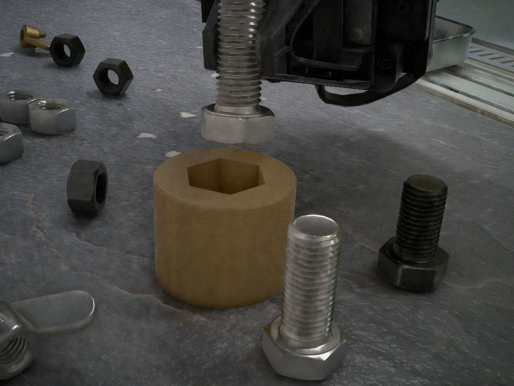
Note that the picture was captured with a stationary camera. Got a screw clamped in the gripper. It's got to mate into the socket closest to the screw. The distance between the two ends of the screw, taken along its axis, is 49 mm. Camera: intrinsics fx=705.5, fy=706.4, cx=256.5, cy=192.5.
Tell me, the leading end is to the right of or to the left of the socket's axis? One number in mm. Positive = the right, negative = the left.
3.4
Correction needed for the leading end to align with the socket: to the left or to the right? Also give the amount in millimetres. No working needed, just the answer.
left, 3.4 mm
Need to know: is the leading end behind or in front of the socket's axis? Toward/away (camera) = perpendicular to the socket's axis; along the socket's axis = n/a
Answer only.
in front
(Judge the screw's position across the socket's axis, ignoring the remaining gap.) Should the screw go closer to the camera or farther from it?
Farther
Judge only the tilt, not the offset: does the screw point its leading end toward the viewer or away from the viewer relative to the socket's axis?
toward
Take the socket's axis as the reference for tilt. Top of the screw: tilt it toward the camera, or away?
Toward
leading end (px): [236, 137]
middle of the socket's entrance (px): [225, 175]
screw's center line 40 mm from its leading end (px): [241, 19]
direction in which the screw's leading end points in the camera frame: [-0.05, 0.95, 0.31]
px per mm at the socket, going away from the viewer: 1.2
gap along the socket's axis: 16.6 mm
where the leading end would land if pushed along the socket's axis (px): [234, 180]
